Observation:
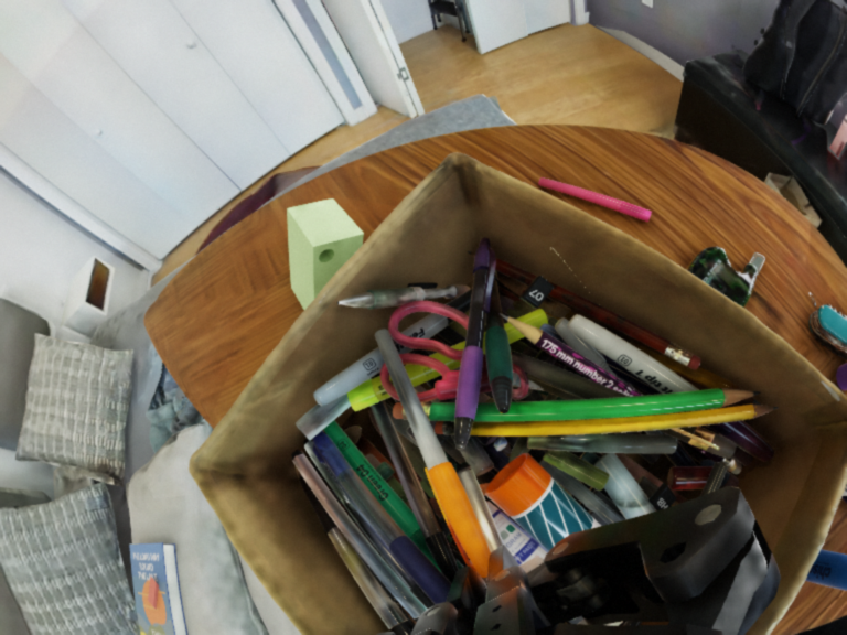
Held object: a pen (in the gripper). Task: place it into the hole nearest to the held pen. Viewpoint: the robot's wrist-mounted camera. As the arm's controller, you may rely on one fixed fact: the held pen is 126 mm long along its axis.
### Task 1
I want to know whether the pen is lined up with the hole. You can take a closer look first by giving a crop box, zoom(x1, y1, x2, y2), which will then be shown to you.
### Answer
zoom(260, 220, 440, 400)
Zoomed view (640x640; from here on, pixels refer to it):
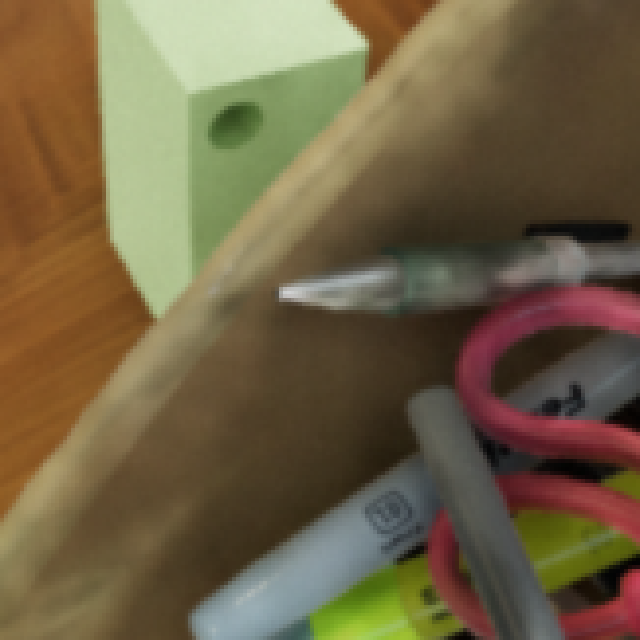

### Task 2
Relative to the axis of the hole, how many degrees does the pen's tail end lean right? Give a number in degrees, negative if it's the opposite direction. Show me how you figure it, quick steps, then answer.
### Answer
Leading end at (431, 402)
30 mm back along its center line: (502, 573)
If it were straight, that would be at (546, 555)
The difference has a component of 45.6 px left
At about 7.44 px/mm, that's 45.6 / 7.44 = 6.1 mm
Its tail end leans asin(6.1 / 30) = 12° that way, so its leading end points right
Final answer: -12

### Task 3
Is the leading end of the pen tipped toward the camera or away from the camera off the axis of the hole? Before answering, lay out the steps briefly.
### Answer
If it were straight, the pen would be seen about 59° from end-on
It's seen about 55° from end-on
Its tail end leans 59 - 55 = 4° toward the camera, so its leading end points away from the camera
Final answer: away

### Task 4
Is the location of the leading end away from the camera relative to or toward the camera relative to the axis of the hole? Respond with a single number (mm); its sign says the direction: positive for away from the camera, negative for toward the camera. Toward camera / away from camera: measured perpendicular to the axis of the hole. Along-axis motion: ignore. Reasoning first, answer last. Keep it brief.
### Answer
Leading end at (431, 402), hole at (236, 126)
Gap along the axis ≈ 65.7 mm
Pushed straight in, it lands at (239, 139)
Its miss has a component of 12.6 px away from the camera
Scale that way ≈ 4.04 px/mm
Offset = 12.6 / 4.04 = 3.1 mm
Final answer: 3.1
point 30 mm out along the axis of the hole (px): (314, 234)
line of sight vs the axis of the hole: 45 deg
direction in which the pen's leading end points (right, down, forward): [-0.37, -0.74, 0.56]
